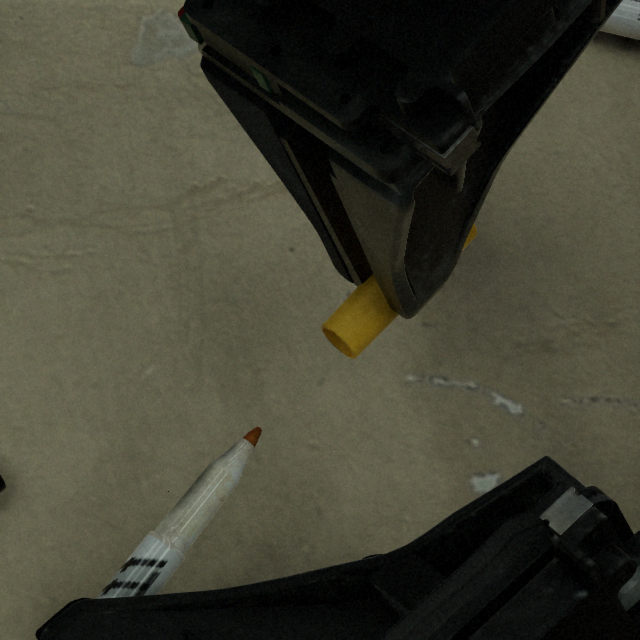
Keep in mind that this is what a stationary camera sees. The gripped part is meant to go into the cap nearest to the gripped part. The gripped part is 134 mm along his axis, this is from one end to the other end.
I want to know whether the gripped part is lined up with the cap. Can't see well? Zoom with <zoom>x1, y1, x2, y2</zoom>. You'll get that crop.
<zoom>140, 260, 450, 570</zoom>
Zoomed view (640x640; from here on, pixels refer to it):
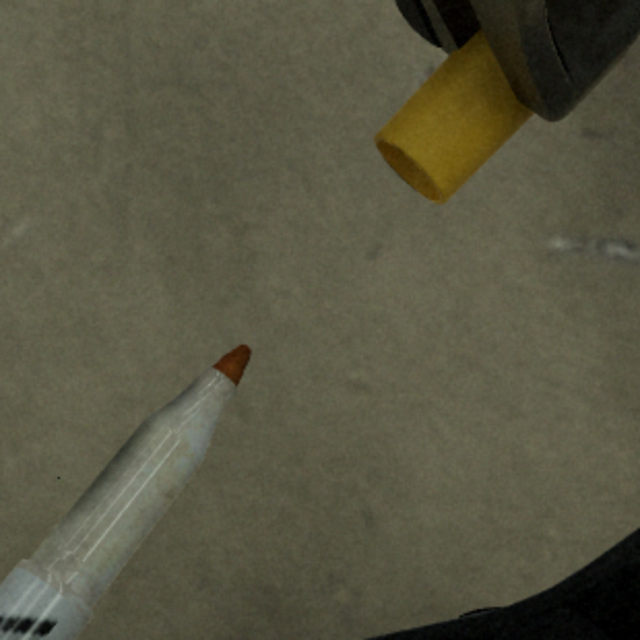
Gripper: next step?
Tilt the gripped part's tail end 5° left and 3° farther from the camera, pivoting on its leading end. Move the gripped part 2.6 mm farther from the camera. Then push it straight in.
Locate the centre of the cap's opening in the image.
[408, 170]
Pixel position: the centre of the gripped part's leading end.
[248, 346]
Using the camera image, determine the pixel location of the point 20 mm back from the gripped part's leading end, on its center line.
[135, 488]
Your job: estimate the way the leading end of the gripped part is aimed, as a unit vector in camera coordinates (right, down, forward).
[0.60, -0.75, 0.27]
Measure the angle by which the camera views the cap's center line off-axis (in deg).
78
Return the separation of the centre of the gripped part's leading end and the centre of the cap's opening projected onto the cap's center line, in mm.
27.1
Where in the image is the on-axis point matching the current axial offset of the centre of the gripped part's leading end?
[241, 345]
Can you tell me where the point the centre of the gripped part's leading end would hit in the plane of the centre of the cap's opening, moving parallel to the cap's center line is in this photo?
[416, 170]
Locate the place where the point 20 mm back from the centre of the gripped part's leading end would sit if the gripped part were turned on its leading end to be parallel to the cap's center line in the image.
[121, 478]
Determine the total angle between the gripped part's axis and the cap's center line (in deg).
6
